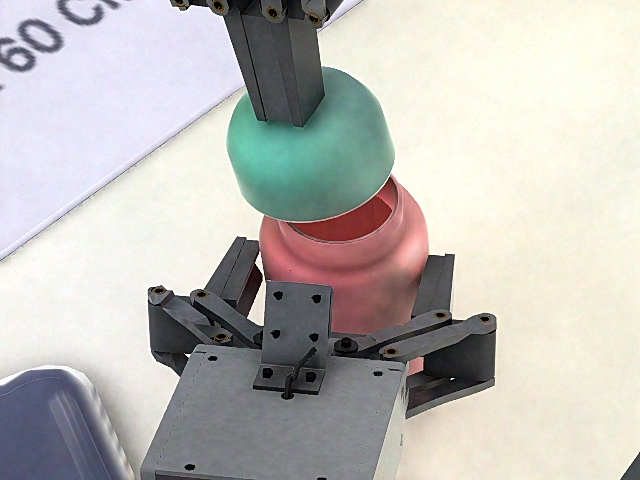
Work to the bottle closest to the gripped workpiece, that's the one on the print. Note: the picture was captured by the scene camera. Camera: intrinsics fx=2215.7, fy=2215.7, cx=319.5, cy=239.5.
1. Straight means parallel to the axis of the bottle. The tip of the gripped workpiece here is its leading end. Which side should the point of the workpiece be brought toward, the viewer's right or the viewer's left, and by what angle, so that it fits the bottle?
The viewer's left, 8°
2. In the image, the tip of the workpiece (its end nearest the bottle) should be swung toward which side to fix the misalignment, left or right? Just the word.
left
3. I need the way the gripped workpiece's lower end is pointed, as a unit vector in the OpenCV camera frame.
[0.23, 0.67, 0.70]
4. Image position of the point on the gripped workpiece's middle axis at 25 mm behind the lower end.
[303, 127]
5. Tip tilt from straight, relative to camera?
5° toward the camera.
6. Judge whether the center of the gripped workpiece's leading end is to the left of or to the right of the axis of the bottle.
left
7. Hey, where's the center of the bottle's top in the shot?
[338, 198]
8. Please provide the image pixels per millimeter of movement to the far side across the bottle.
1.7
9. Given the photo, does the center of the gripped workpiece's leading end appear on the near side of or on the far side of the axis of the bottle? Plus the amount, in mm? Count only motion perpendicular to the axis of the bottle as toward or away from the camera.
far side, 14.7 mm
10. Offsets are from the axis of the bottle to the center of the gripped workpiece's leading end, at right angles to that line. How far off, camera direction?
14.7 mm too far from the camera.
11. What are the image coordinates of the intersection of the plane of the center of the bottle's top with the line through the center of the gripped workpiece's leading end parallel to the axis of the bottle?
[317, 176]
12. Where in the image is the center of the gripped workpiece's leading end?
[316, 167]
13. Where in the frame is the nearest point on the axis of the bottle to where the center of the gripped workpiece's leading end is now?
[337, 189]
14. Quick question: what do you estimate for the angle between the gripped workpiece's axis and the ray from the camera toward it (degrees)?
47 deg
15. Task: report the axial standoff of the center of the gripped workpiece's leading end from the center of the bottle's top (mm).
6.2 mm
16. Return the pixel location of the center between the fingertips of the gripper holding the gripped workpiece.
[290, 103]
